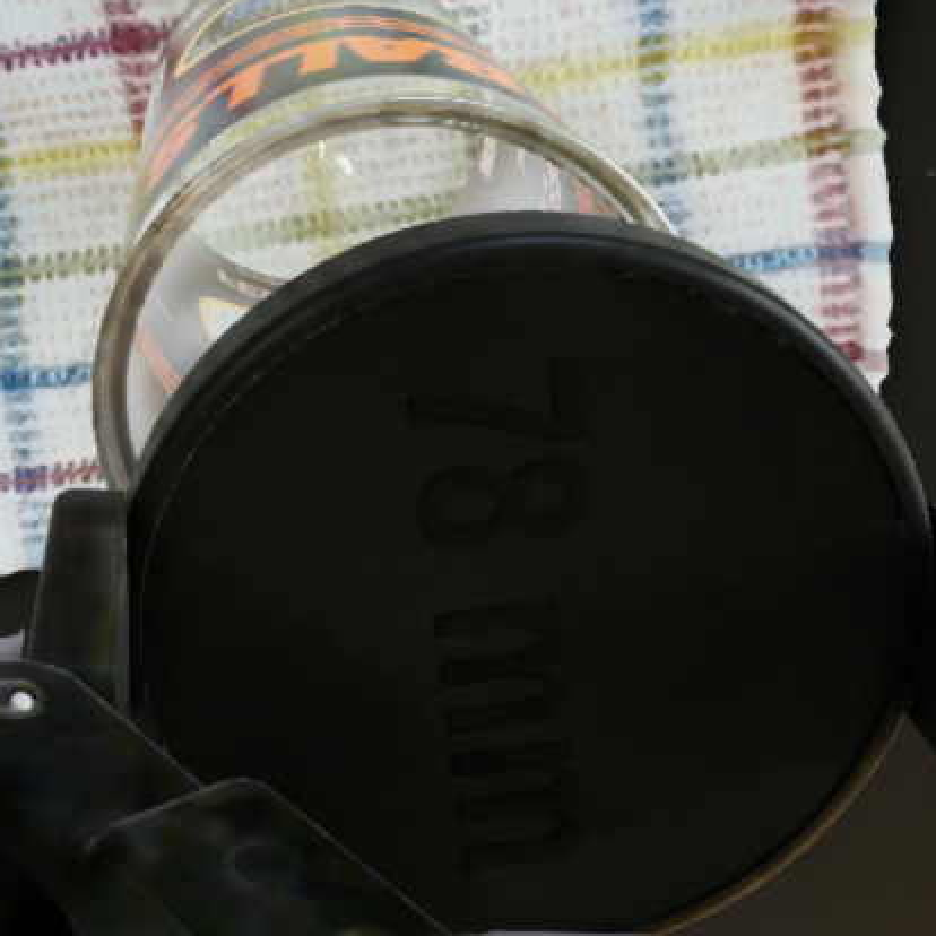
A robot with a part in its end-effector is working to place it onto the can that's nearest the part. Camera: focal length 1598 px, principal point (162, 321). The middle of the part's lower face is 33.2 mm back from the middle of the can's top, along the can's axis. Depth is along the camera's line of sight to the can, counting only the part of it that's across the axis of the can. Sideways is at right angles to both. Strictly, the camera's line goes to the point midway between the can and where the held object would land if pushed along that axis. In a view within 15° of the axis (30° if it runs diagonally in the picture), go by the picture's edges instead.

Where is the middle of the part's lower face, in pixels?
(502, 586)
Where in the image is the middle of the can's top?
(403, 406)
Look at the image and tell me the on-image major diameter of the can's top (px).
631 px
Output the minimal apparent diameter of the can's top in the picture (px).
577 px
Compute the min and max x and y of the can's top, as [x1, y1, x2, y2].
[90, 95, 720, 681]
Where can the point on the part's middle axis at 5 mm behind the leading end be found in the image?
(512, 610)
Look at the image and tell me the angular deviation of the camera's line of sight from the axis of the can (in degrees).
23°
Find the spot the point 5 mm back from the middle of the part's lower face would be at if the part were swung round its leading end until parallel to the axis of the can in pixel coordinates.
(512, 611)
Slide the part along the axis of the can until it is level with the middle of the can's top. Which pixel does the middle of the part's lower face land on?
(454, 454)
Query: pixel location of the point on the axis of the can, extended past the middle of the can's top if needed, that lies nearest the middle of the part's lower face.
(442, 530)
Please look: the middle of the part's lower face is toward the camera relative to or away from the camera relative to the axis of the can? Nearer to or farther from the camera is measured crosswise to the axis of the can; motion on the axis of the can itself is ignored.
Away
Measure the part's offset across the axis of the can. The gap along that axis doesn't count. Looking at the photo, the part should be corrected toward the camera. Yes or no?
Yes
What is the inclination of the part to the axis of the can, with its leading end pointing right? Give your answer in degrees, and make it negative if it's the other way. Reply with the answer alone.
0
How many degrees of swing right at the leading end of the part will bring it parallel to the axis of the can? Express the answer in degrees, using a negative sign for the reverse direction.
0
